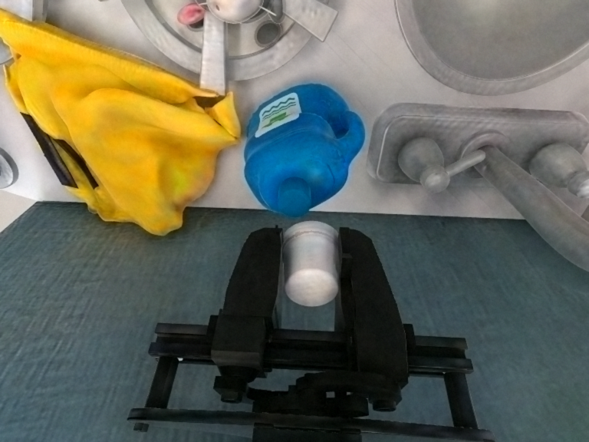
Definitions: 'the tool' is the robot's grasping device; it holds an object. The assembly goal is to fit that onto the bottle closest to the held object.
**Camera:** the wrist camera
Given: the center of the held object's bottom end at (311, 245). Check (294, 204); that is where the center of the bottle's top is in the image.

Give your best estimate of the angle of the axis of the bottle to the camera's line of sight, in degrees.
32°
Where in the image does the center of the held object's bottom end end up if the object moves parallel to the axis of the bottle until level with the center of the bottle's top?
(309, 211)
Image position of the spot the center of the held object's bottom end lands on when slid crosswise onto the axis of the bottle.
(294, 237)
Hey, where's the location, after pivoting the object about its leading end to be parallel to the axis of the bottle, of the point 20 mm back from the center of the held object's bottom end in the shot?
(313, 280)
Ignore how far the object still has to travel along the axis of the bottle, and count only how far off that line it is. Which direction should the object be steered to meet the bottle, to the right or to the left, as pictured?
It should be steered to the left.
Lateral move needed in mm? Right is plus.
-7 mm
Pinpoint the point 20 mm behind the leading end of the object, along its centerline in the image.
(311, 281)
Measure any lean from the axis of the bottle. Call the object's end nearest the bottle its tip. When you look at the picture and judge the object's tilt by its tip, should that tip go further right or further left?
The tip should go further left.
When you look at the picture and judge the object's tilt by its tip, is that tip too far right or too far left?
The tip is too far right.
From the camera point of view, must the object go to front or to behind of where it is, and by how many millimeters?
To front, 4 mm
